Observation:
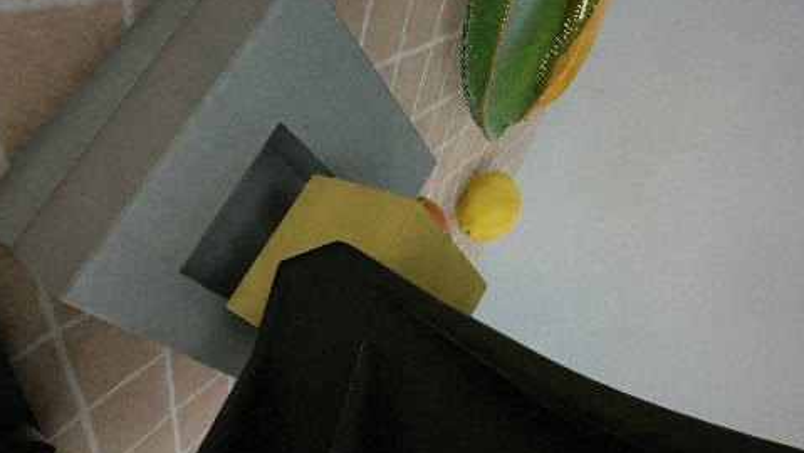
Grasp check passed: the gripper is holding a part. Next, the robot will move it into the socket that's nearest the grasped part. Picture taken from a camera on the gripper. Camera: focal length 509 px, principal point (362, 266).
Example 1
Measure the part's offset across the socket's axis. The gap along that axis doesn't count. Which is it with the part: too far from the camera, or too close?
Too far from the camera, 7.4 mm.
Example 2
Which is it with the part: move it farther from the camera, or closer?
Move it closer to the camera, 7.4 mm.
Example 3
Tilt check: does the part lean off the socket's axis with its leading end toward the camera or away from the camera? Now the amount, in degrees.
0.1° toward
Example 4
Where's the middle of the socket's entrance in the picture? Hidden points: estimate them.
(289, 239)
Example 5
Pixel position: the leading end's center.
(316, 272)
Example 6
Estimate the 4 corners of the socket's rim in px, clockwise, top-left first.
(282, 118), (372, 215), (295, 341), (177, 271)
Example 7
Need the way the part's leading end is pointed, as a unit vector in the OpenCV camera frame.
[-0.69, -0.27, 0.67]
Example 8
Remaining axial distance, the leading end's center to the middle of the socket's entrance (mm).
5.2 mm
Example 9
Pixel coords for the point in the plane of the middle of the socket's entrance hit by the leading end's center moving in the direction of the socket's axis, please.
(303, 266)
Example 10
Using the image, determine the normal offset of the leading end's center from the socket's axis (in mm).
8.8
